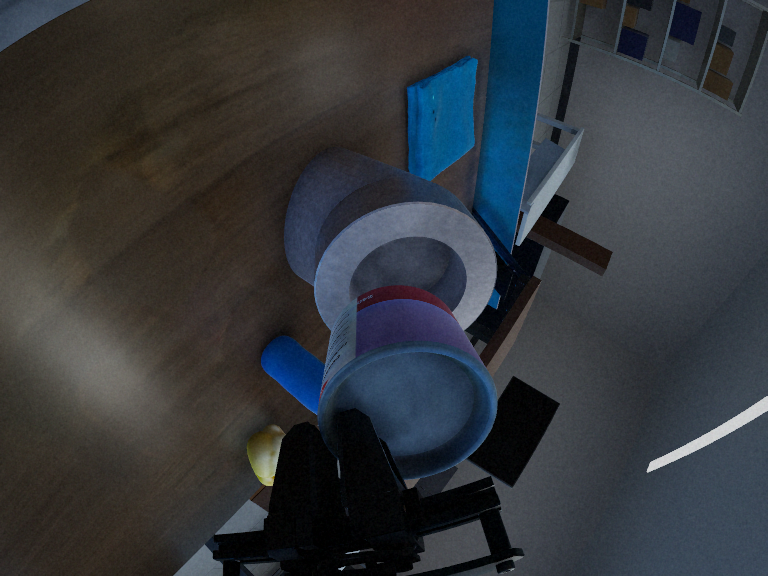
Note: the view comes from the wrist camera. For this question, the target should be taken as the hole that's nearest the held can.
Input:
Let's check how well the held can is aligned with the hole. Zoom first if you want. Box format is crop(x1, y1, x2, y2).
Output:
crop(220, 170, 600, 550)
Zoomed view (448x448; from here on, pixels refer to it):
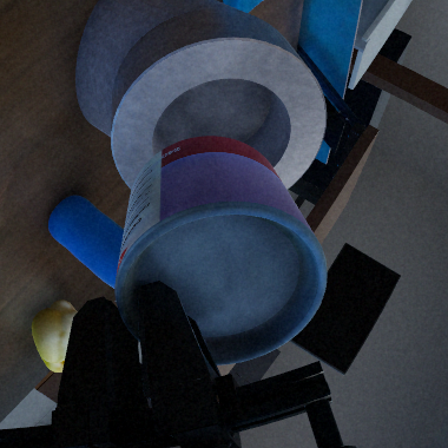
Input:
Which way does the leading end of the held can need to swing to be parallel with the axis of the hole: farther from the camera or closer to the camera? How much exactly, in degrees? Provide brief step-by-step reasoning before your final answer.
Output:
If it were straight, the held can would be seen about 46° from end-on
It's seen about 31° from end-on
Its tail end leans 46 - 31 = 15° closer to the camera, so its leading end points farther from the camera
Answer: 15 degrees closer
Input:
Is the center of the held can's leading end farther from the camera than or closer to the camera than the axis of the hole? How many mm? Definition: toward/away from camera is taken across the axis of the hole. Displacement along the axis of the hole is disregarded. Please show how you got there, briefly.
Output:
Leading end at (206,207), hole at (223,141)
Gap along the axis ≈ 35.0 mm
Pushed straight in, it lands at (194,154)
Its miss has a component of 5.5 px farther from the camera
Scale that way ≈ 1.68 px/mm
Offset = 5.5 / 1.68 = 3.3 mm
Answer: 3.3 mm farther
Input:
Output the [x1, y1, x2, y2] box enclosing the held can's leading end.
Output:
[129, 135, 281, 267]
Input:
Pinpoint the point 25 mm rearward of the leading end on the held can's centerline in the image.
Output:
(213,242)
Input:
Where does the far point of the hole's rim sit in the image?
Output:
(235,190)
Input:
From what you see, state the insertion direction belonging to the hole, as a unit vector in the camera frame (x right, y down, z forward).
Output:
[-0.14, -0.58, 0.80]
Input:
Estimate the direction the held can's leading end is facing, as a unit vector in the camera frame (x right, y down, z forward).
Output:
[-0.07, -0.37, 0.93]
